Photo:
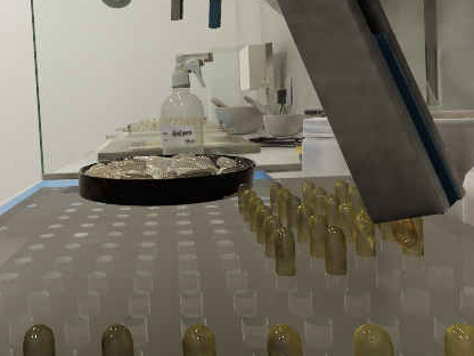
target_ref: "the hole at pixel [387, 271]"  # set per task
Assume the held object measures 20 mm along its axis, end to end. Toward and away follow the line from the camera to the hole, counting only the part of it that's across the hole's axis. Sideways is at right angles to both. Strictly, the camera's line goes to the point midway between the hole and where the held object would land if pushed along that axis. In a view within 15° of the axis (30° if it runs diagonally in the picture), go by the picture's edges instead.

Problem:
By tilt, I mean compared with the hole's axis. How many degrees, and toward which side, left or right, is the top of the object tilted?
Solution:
13.9 degrees, left
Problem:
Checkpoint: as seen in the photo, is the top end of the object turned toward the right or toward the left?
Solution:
left
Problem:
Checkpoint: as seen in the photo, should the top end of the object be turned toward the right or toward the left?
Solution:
right
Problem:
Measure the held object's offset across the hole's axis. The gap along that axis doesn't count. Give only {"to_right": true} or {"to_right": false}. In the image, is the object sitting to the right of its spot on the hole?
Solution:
{"to_right": true}
